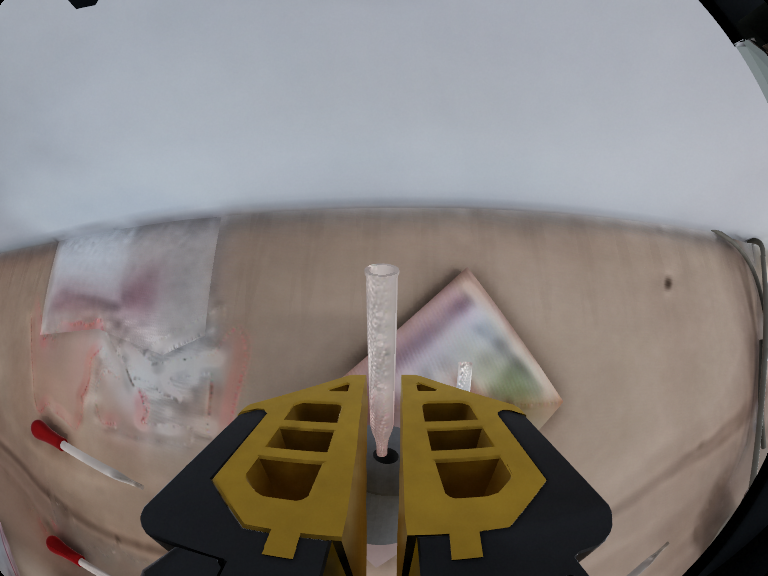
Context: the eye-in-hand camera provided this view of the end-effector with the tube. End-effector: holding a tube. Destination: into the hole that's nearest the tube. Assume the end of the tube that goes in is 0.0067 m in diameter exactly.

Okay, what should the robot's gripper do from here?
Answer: Tilt the tube's tail end 5° to the right and 14° further from the camera, pivoting on its leading end. Shift the tube 1.4 mm to the right and 1.8 mm further from the camera. Then guide it straight in.
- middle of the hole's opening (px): (385, 455)
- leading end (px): (381, 452)
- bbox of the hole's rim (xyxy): [372, 447, 398, 463]
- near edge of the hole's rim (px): (384, 463)
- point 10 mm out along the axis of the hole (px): (389, 432)
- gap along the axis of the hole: 2.4 mm
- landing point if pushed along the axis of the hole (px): (381, 458)
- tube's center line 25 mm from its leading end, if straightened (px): (392, 387)
